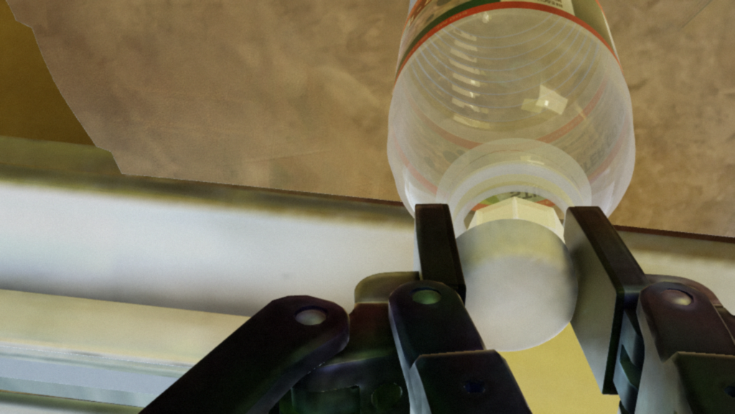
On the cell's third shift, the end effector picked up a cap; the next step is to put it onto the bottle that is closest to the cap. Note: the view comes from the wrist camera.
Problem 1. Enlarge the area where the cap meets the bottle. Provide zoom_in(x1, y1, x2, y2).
zoom_in(400, 160, 620, 380)
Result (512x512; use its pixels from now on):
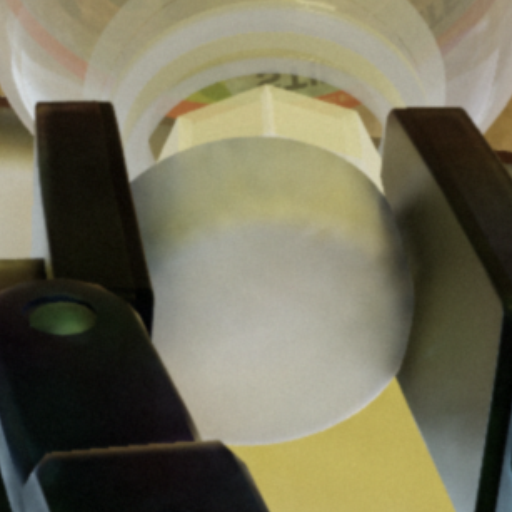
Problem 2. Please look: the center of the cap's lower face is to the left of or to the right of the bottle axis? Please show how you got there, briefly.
Leading end at (242, 260), bottle at (271, 231)
Gap along the axis ≈ 3.7 mm
Pushed straight on, it lands at (241, 234)
Its miss has a component of 29.6 px to the left
Scale that way ≈ 10.95 px/mm
Offset = 29.6 / 10.95 = 2.7 mm
=> Left
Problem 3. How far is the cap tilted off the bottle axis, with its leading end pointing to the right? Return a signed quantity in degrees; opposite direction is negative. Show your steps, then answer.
Leading end at (242, 260)
10 mm back along its center line: (257, 332)
If it were straight, that would be at (246, 337)
The difference has a component of 11.4 px to the right
At about 11.66 px/mm, that's 11.4 / 11.66 = 1.0 mm
Its back end leans asin(1.0 / 10) = 6° that way, so its leading end points to the left
=> -6
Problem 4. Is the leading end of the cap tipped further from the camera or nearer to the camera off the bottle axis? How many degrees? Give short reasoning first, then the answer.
Leading end at (242, 260)
10 mm back along its center line: (257, 332)
If it were straight, that would be at (246, 337)
The difference has a component of 3.2 px nearer to the camera
At about 8.45 px/mm, that's 3.2 / 8.45 = 0.4 mm
Its back end leans asin(0.4 / 10) = 2° that way, so its leading end points further from the camera
=> Further, 2 degrees
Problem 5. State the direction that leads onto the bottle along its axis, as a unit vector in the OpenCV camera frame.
[0.10, -0.60, 0.80]
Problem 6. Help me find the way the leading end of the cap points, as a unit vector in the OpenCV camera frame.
[0.01, -0.56, 0.83]
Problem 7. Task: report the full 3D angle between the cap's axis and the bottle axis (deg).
6 degrees
